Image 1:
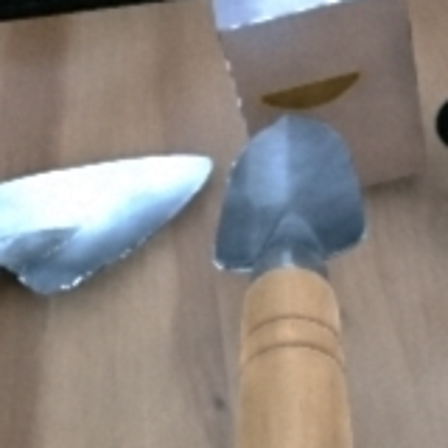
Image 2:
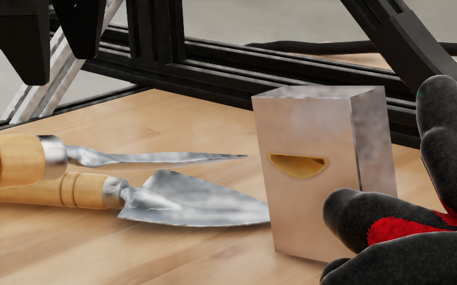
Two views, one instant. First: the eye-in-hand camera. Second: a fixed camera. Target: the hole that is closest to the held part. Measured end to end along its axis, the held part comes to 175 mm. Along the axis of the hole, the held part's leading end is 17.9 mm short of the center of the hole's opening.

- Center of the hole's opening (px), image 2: (297, 166)
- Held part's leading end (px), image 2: (247, 156)

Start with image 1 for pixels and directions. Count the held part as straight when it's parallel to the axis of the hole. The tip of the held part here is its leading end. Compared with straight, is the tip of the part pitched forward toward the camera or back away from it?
The tip is pitched back away from the camera.

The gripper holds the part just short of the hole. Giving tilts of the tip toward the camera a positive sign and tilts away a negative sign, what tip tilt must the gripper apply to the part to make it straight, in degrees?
+11°
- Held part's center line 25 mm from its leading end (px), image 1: (289, 160)
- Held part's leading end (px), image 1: (288, 114)
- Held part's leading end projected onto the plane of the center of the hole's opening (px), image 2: (280, 144)
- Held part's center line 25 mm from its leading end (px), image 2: (192, 160)
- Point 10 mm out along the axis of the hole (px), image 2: (279, 173)

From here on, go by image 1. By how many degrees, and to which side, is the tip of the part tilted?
5° to the right
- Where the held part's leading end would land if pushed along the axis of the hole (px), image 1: (279, 77)

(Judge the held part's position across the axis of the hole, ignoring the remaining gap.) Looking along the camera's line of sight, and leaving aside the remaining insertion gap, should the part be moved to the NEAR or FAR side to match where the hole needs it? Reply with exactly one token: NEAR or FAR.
FAR

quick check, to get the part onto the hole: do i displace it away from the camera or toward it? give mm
away from the camera, 8.9 mm
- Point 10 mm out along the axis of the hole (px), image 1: (318, 115)

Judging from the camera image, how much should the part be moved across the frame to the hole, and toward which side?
7.6 mm toward the right
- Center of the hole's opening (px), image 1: (312, 95)
